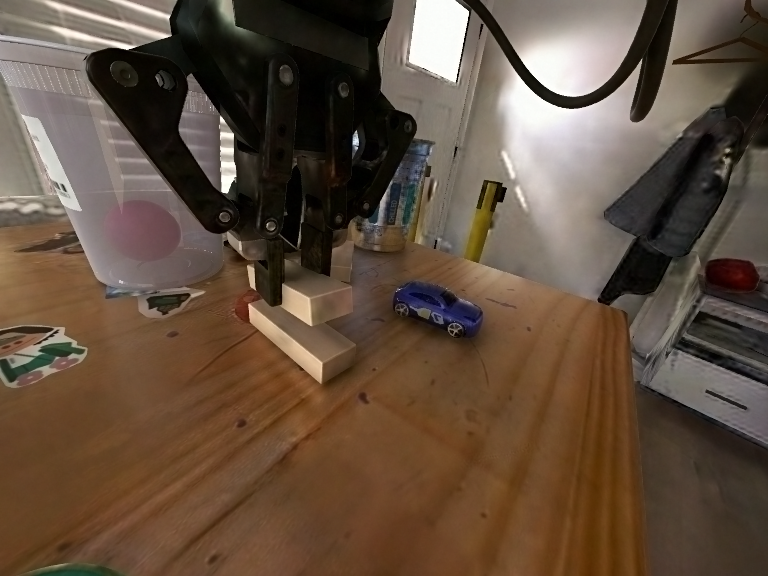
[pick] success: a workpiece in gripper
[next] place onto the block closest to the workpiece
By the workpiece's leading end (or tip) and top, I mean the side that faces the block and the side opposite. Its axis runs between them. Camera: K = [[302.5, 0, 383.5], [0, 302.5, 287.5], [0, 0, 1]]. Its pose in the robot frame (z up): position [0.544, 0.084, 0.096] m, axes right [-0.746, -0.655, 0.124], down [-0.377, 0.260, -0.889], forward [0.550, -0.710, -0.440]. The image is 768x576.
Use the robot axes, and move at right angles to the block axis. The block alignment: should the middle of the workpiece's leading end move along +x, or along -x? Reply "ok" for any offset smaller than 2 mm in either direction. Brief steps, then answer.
Move right ≈ 1.3 mm, along [-0.57, -0.82, 0.00]
Move to the far side ≈ 1.1 mm, along [0.82, -0.57, 0.00]
x: 1.3 × -0.57 + 1.1 × 0.82 = 0.2 mm
So: ok
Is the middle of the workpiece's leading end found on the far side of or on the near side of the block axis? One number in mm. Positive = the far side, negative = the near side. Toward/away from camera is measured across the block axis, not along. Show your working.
Leading end at (296, 298), block at (298, 322)
Gap along the axis ≈ 16.9 mm
Pushed straight on, it lands at (296, 323)
Its miss has a component of 1.0 px to the near side
Scale that way ≈ 0.93 px/mm
Offset = 1.0 / 0.93 = 1.1 mm
So: -1.1
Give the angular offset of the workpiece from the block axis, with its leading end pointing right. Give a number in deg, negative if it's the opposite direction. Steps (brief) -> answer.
Leading end at (296, 298)
10 mm back along its center line: (294, 282)
If it were straight, that would be at (296, 282)
The difference has a component of 1.6 px left
At about 1.87 px/mm, that's 1.6 / 1.87 = 0.9 mm
Its top leans asin(0.9 / 10) = 5° that way, so its leading end points right
So: 5
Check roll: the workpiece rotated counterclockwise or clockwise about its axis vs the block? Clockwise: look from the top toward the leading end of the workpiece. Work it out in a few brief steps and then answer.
Across its leading end, its midline runs from (275, 304) to (315, 293)
Matched to the block, that would run from (277, 304) to (313, 292)
So it's rolled about 6° clockwise
So: clockwise
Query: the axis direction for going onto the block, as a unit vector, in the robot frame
[0.00, 0.00, -1.00]
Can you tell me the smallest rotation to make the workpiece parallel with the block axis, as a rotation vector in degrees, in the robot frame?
[0, -10, 0]
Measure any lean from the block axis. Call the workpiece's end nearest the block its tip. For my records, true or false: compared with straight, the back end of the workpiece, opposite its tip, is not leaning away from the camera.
False
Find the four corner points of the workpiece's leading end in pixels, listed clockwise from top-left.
(249, 287), (286, 279), (353, 312), (311, 327)
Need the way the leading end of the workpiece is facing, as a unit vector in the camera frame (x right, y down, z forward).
[0.00, 0.94, 0.34]
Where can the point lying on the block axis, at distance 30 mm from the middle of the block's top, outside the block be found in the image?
(298, 277)
